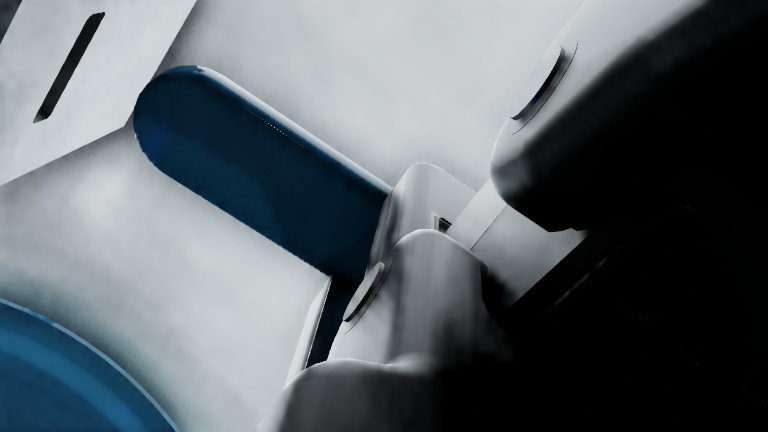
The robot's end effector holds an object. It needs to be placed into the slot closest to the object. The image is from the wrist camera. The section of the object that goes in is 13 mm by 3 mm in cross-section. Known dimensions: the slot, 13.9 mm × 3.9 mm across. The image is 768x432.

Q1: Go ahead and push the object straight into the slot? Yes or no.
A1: No. Swing the object's rear end 2° toward the bottom of the picture and 5° nearer to the camera, pivoting on its leading end. Turn it 5° clockwise, as seen from its rear end. Move the object 0.24 cm toward the bottom of the picture and 0.29 cm nearer to the camera. Then guide it straight in.

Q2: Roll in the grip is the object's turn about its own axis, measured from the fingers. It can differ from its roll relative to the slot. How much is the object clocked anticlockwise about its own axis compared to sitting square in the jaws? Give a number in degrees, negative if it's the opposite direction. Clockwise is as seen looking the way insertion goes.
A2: 7

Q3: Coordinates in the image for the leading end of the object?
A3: [141, 92]

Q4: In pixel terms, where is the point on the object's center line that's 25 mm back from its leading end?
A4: [334, 217]

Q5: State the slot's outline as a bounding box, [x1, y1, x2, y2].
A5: [30, 11, 106, 125]

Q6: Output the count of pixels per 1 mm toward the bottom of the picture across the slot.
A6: 9.6

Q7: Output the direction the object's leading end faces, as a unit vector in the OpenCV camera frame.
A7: [-0.83, -0.54, -0.13]

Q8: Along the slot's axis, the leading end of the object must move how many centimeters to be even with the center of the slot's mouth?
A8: 0.69 cm

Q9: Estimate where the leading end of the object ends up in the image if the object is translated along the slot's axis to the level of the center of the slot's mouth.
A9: [89, 55]

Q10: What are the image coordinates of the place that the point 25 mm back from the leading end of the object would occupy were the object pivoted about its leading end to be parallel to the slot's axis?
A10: [331, 224]

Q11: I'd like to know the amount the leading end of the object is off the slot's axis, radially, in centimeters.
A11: 0.38 cm
